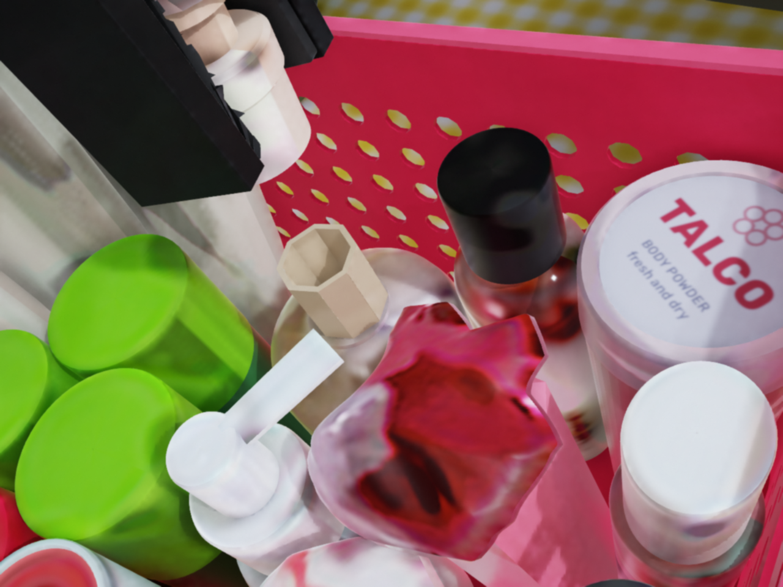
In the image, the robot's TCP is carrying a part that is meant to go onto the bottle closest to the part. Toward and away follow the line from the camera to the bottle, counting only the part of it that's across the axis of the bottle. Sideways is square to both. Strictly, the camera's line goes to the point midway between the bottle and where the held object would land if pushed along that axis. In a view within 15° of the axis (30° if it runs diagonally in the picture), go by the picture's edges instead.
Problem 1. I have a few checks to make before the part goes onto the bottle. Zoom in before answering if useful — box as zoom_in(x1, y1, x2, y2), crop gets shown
zoom_in(60, 0, 520, 460)
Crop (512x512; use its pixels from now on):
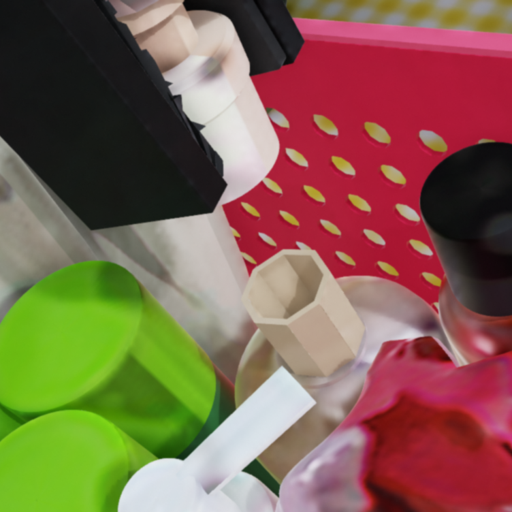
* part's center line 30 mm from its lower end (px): (142, 29)
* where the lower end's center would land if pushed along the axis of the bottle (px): (280, 250)
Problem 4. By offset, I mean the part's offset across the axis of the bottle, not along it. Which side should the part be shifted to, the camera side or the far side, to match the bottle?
The camera side, 9.6 mm.
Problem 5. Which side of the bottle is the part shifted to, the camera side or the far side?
The far side, 9.6 mm.
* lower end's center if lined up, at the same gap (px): (225, 201)
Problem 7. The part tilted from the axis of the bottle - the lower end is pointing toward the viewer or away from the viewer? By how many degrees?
toward, 4°
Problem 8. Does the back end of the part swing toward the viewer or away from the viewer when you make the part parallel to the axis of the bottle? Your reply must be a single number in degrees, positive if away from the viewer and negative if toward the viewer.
-4
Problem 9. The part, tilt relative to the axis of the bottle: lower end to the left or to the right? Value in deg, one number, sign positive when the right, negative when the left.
-3
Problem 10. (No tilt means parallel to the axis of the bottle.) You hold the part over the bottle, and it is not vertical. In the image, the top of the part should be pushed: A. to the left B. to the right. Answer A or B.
A
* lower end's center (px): (221, 164)
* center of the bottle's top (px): (285, 285)
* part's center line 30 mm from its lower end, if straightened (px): (137, 40)
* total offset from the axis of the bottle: 10.1 mm
